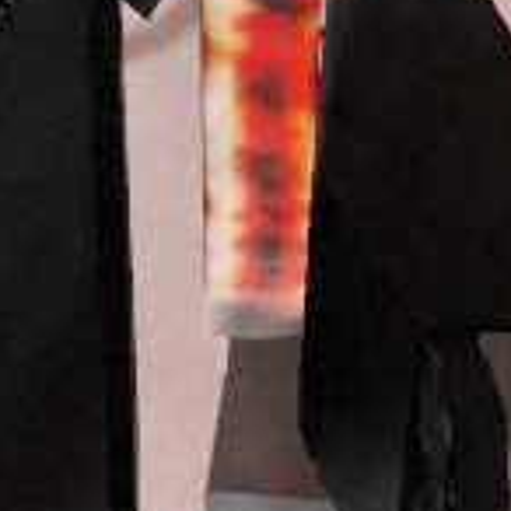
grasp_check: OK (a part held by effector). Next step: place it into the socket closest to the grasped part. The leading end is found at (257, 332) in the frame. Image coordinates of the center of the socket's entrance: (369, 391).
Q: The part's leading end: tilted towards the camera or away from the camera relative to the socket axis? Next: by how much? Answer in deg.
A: Towards, 1 deg
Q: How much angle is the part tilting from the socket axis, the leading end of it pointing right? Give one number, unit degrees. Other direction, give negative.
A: 0
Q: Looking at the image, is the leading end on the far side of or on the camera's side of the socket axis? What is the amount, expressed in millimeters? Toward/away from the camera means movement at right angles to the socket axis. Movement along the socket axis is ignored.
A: Camera's side, 1.7 mm
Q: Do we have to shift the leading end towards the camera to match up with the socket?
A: No
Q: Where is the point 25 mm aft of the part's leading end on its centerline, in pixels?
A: (261, 31)
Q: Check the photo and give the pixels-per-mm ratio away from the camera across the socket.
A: 12.2
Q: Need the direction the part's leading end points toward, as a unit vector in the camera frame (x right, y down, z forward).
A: [0.02, 0.70, 0.71]
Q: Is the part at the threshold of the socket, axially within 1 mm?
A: No
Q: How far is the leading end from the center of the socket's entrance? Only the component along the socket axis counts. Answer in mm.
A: 7.6 mm
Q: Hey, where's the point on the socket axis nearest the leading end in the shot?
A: (373, 314)
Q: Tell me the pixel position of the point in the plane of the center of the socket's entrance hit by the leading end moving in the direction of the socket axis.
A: (257, 409)
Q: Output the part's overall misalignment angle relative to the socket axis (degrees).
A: 1 deg
